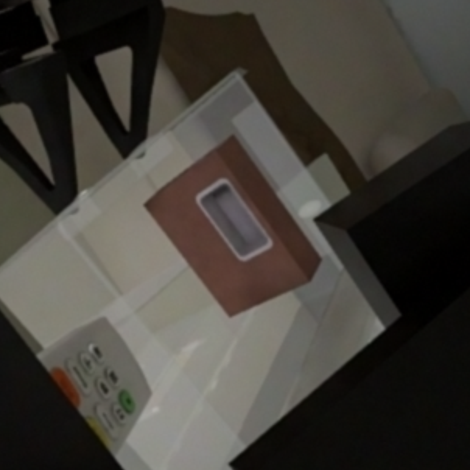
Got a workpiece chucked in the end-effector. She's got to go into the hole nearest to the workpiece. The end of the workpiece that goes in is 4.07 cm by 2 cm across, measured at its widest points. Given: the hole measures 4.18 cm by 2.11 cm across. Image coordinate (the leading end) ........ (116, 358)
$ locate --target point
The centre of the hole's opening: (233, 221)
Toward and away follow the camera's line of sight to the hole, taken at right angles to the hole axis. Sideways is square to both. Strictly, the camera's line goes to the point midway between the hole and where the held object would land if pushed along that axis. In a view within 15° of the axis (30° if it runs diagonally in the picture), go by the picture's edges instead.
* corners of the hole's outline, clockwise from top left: (197, 200), (225, 181), (270, 242), (240, 258)
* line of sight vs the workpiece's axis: 41°
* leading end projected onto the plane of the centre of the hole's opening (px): (230, 218)
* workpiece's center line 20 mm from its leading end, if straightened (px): (91, 389)
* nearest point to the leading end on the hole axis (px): (120, 362)
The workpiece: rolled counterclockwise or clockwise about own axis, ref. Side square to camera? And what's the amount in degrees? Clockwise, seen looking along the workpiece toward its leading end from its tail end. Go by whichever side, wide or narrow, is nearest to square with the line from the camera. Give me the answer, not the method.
21° clockwise
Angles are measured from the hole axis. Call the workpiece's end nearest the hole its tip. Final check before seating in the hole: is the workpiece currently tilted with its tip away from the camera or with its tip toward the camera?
It is tilted with its tip 9° away from the camera.
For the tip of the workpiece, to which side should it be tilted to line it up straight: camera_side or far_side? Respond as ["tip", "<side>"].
["tip", "camera_side"]
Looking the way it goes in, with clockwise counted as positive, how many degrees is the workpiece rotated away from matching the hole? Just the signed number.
+6
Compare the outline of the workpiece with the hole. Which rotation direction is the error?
Clockwise
